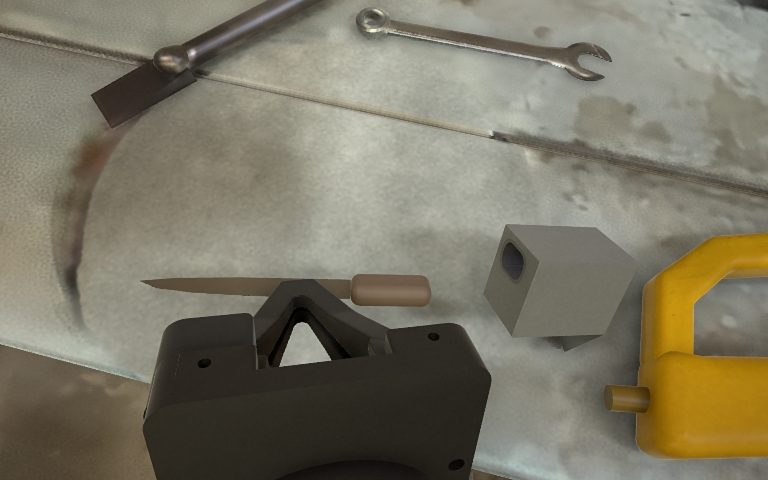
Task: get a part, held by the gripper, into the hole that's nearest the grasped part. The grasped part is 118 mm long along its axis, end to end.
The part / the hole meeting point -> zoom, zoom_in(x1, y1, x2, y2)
zoom_in(250, 130, 570, 450)
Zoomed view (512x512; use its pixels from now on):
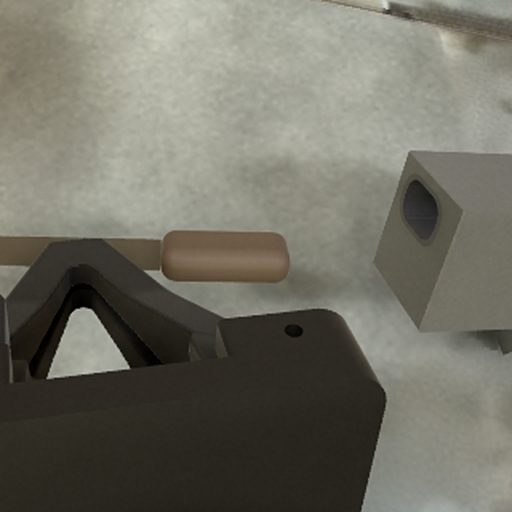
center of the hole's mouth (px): (419, 209)
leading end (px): (288, 257)
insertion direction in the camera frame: [0.96, 0.02, 0.28]
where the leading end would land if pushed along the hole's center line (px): (389, 257)
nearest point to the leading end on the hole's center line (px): (312, 208)
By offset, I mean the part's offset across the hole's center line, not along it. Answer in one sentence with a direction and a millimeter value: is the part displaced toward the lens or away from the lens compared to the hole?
It is displaced 15.7 mm away from the lens.
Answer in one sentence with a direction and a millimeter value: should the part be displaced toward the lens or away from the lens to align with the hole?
It should be displaced 15.7 mm toward the lens.
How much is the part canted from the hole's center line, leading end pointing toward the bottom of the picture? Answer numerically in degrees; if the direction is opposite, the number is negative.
1
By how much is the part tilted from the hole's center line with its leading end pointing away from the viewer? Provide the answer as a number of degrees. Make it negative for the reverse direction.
-13
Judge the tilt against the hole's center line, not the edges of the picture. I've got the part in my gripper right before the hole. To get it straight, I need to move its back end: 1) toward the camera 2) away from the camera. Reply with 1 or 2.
1
